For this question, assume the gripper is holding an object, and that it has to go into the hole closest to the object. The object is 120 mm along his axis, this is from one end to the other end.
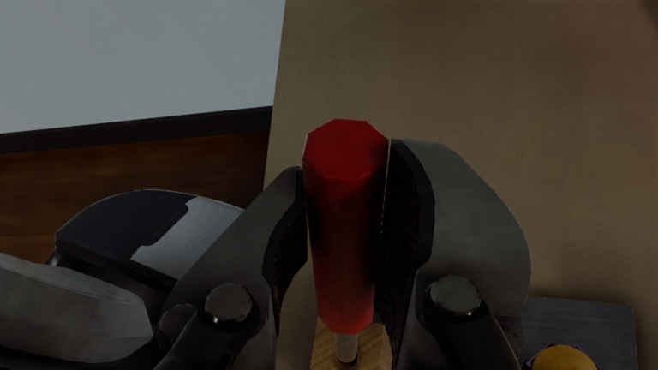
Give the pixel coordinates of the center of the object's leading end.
[346, 352]

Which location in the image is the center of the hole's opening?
[345, 355]

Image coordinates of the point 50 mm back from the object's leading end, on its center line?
[346, 296]

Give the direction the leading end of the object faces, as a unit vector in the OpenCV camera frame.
[0.03, 0.63, 0.78]

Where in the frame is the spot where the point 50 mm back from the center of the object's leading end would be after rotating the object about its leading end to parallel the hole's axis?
[310, 336]

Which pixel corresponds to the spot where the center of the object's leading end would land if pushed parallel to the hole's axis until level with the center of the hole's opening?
[353, 355]

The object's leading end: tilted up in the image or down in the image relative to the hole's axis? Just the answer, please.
Down

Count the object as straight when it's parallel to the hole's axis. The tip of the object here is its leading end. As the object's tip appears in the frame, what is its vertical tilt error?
Tip tilted down

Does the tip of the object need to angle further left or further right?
Further right

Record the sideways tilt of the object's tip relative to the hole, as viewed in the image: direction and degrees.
Left, 13°

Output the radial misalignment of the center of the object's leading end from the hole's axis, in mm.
3.6 mm
